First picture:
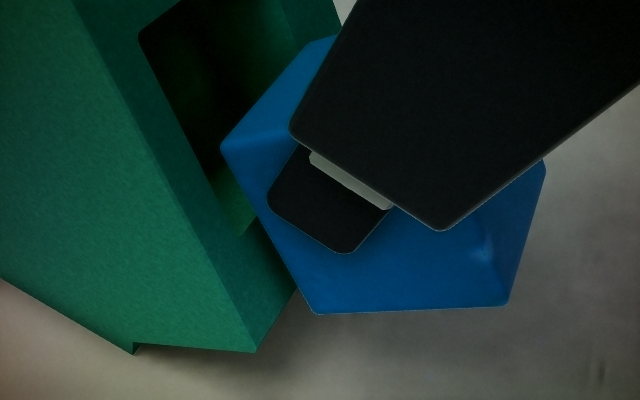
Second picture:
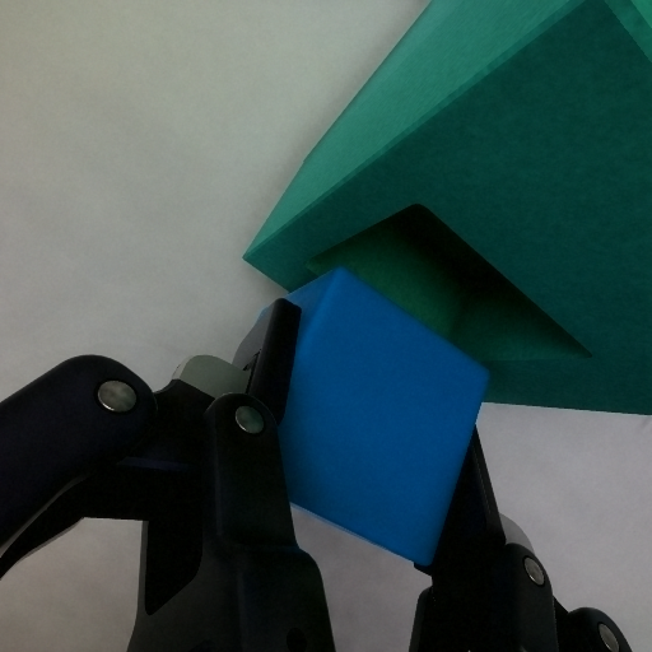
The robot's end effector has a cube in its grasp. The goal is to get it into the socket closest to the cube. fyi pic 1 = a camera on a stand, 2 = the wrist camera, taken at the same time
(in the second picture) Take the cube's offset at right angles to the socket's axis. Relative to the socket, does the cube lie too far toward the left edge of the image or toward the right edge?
It lies too far toward the left edge.
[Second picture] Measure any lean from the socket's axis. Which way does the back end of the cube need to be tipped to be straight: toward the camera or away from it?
The back end needs to be tipped away from the camera.
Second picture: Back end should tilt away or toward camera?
away
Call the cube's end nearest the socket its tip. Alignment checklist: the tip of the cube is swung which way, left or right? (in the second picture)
left
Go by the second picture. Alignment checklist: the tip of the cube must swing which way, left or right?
right
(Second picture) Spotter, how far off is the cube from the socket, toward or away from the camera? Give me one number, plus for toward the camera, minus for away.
-24.6 mm
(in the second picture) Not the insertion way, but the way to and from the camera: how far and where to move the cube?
24.6 mm closer to the camera
